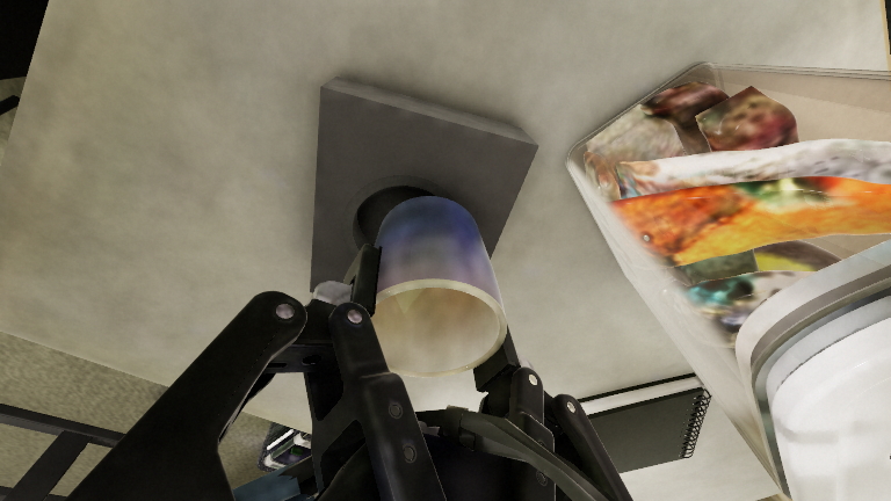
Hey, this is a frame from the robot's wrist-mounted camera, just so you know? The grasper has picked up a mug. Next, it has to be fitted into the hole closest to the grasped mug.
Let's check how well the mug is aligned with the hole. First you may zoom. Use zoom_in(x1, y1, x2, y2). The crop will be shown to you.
zoom_in(290, 120, 550, 380)
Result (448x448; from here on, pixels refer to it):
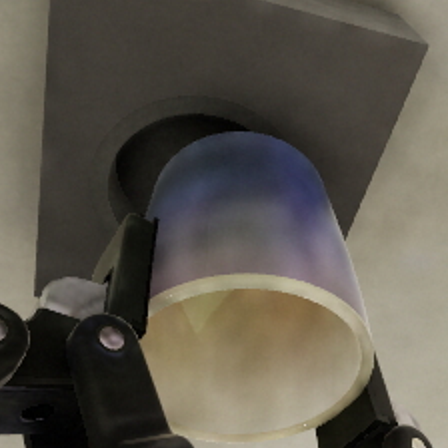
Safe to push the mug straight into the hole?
No. Tilt the mug's tail end 4 degrees toward the camera, pivoting on its leading end. Shift the mug 14 mm left and 3 mm away from the camera. Then slide it straight in.
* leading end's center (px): (239, 202)
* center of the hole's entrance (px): (197, 195)
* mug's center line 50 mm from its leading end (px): (242, 320)
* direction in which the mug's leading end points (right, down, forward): [-0.05, -0.63, 0.78]
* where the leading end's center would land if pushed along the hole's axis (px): (239, 188)
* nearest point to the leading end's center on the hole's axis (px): (197, 209)
